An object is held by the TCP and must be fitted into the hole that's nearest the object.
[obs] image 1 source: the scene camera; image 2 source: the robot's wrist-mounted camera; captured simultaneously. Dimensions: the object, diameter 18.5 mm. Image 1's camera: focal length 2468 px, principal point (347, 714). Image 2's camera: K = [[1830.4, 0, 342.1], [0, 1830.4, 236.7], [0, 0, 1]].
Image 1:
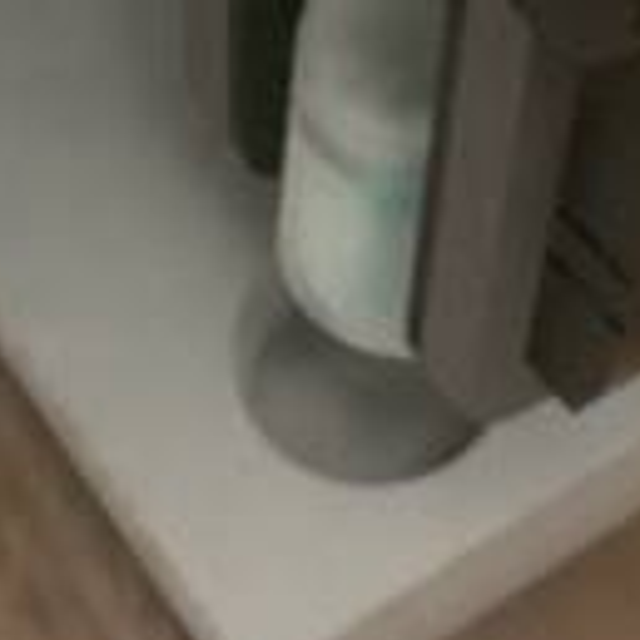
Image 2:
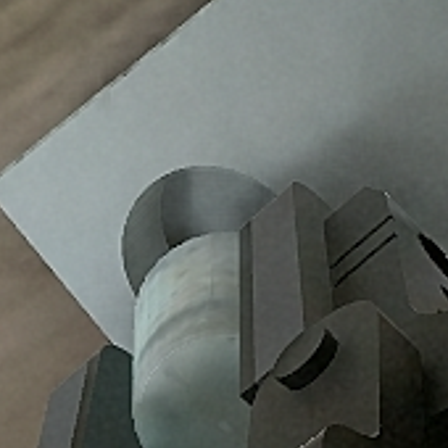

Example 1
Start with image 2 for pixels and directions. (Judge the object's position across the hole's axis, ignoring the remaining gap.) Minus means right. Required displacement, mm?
4.4 mm
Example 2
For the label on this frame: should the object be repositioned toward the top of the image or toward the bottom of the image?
Top
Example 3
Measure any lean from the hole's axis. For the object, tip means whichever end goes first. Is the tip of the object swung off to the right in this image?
No.
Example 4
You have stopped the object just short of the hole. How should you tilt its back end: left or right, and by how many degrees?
Left, 15.9°
